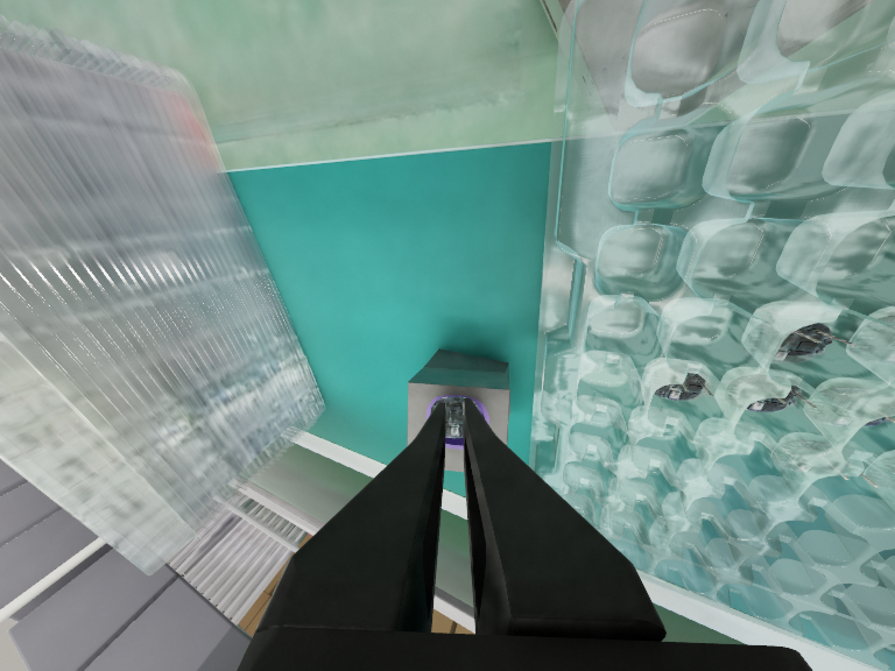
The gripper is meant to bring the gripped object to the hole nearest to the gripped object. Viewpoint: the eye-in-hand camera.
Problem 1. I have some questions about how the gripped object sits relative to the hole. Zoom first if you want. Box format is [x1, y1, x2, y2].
[380, 320, 520, 460]
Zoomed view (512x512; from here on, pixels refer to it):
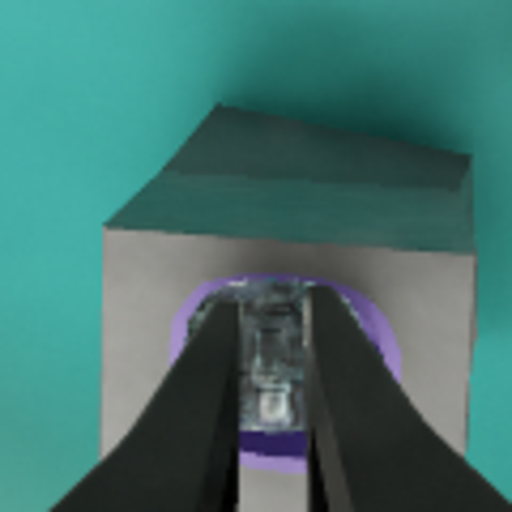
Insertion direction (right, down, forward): [0.15, -0.10, 0.98]
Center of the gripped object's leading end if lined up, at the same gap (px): (274, 400)
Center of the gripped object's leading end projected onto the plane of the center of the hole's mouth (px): (280, 331)
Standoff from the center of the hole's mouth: 8.1 mm
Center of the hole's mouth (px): (280, 374)

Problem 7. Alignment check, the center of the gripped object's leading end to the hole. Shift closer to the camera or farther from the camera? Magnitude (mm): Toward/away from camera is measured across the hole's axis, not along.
6.1 mm farther

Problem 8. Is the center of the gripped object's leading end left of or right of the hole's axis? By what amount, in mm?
1.7 mm left

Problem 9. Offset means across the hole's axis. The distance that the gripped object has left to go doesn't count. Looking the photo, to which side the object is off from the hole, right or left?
Left
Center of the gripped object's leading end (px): (273, 355)
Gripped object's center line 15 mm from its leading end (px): (273, 409)
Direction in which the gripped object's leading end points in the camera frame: [0.03, -0.11, 0.99]
